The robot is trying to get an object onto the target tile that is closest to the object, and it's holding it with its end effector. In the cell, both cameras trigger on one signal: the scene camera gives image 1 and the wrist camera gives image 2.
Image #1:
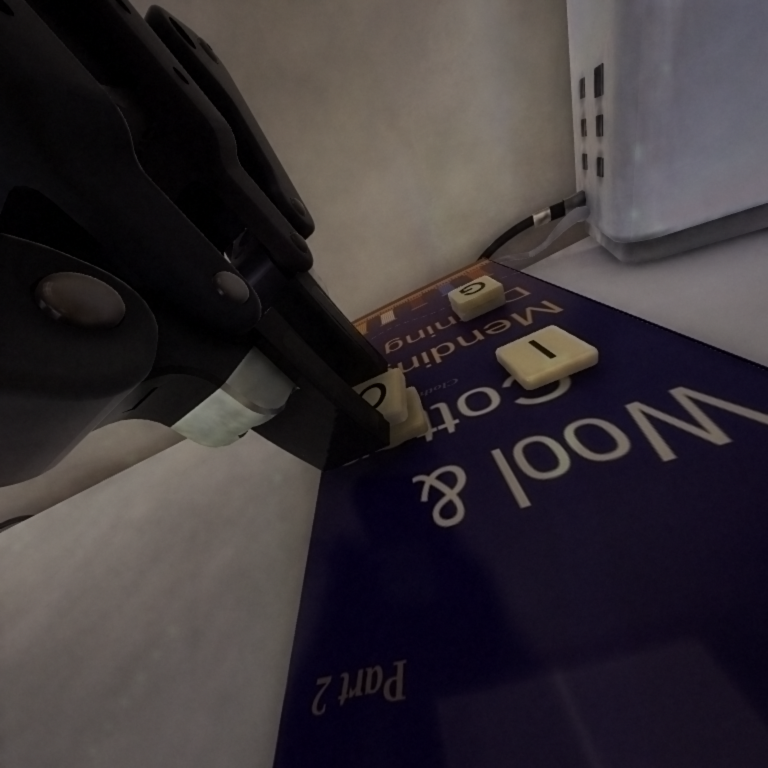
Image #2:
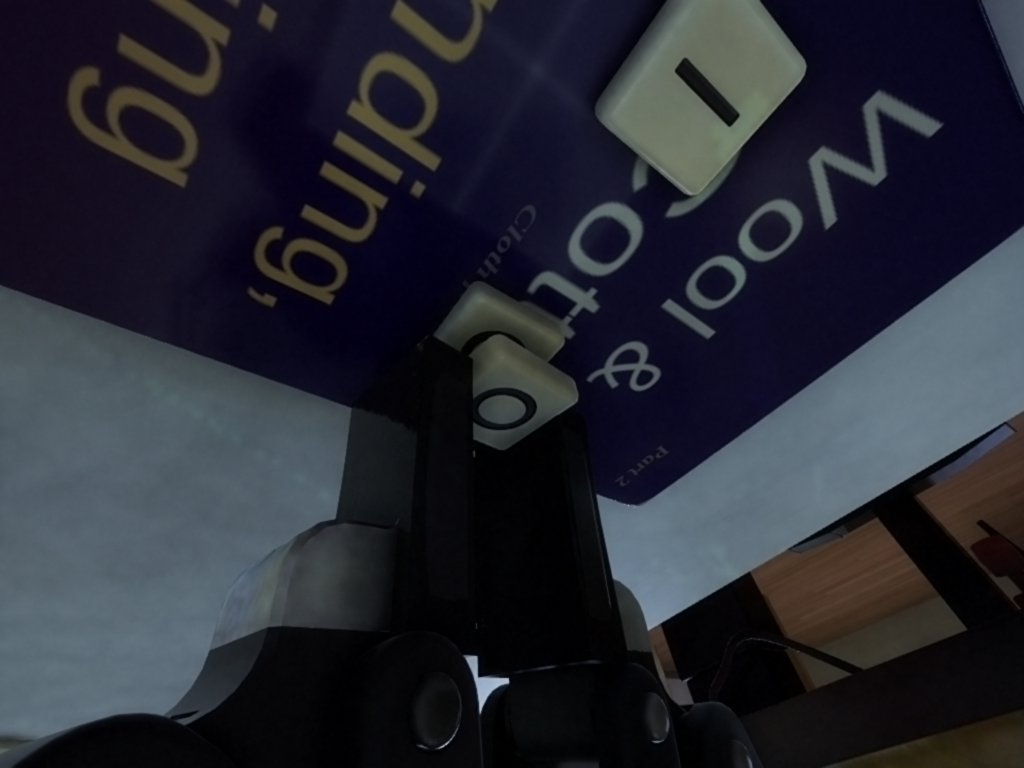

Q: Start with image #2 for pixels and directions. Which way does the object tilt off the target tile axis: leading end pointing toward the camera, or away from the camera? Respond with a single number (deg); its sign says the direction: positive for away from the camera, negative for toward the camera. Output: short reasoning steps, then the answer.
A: If it were straight, the object would be seen about 44° from end-on
It's seen about 50° from end-on
Its tail end leans 50 - 44 = 6° away from the camera, so its leading end points toward the camera
Answer: -6

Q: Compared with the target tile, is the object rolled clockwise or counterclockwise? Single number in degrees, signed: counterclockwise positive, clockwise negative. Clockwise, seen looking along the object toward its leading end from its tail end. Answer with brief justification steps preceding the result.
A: Across its leading end, its midline runs from x=462, y=417 to x=540, y=357
Matched to the target tile, that would run from x=467, y=419 to x=535, y=354
So it's rolled about 7° clockwise
Answer: -7

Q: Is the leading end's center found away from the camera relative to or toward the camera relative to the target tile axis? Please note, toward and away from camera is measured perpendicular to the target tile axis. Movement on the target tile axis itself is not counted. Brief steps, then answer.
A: Image #2: leading end at x=499, y=389, target tile at x=493, y=357
Image #1: leading end at x=378, y=406, target tile at x=390, y=412
Let g be the gap along the axis, d the offset away from image #2's camera, and s the offset to the right in image #2
s ≈ 0.1 mm
In image #2 it looks 5.4 mm out along the axis: 0.64 g + 0.77 d = 5.4
In image #1 it looks 3.3 mm out along the axis: 0.79 g - 0.29 d - 0.54 s = 3.3
Solving: g = 5.2 mm, d = 2.7 mm
Answer: Away
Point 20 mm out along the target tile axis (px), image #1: x=360, y=362
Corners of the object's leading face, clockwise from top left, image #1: x=354, y=396, x=405, y=374, x=408, y=420, x=348, y=442
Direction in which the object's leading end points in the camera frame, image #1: [0.50, 0.66, 0.55]
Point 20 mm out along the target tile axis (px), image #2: x=508, y=447
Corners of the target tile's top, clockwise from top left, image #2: x=477, y=290, x=571, y=341, x=505, y=411, x=415, y=373
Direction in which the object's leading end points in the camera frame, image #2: [-0.13, -0.75, 0.64]
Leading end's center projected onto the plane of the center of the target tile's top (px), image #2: x=495, y=369
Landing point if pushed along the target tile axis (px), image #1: x=385, y=418

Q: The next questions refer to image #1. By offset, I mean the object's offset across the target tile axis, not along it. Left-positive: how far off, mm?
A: 2.3 mm

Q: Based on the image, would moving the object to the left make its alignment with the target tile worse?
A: Yes
